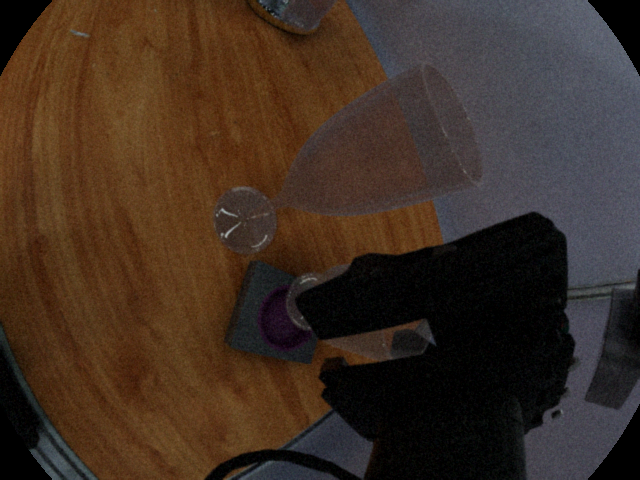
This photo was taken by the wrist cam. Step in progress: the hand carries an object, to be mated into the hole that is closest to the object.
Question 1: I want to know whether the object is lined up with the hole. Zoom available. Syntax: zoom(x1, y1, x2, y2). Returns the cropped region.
zoom(230, 220, 400, 390)
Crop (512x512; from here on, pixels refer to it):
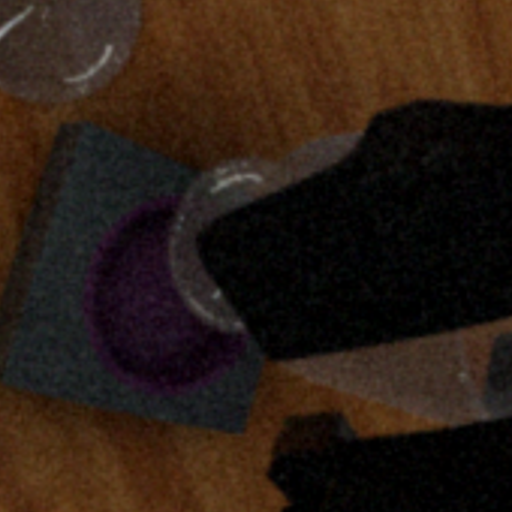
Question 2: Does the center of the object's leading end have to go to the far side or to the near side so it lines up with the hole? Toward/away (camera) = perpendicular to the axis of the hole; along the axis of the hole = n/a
Near side
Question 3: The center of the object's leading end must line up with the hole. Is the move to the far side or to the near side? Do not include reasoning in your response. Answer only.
Near side
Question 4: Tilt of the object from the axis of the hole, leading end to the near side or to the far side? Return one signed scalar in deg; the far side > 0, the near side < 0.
1.0
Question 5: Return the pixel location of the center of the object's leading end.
[243, 245]
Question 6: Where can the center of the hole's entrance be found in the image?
[178, 297]
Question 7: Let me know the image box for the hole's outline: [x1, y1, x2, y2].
[92, 205, 253, 387]
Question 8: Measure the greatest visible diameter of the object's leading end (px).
173
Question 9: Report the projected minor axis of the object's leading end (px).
143
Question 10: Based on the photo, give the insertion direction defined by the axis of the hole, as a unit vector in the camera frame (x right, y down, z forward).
[-0.61, 0.12, 0.78]
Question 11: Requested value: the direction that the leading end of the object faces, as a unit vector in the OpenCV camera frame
[-0.60, 0.11, 0.79]
